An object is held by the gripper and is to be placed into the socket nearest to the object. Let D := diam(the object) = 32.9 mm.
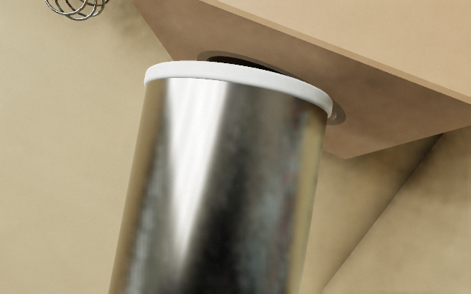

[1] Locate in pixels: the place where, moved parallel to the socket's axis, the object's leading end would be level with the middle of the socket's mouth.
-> [256, 53]
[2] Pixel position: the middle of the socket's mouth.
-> [269, 92]
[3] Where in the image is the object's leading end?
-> [239, 92]
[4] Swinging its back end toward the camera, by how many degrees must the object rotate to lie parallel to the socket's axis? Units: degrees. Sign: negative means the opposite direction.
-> 0
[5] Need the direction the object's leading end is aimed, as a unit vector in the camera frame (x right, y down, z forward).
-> [0.16, -0.98, 0.06]
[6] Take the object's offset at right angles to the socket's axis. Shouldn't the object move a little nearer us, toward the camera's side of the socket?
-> No
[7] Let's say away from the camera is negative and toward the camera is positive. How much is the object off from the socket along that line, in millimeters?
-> +21.5 mm
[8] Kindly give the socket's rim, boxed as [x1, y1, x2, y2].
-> [205, 56, 336, 121]
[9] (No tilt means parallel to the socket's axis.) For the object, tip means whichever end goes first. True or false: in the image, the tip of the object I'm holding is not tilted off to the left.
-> False
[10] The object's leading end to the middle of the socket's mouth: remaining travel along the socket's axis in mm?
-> 7.8 mm
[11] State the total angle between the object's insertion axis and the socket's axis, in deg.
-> 14°
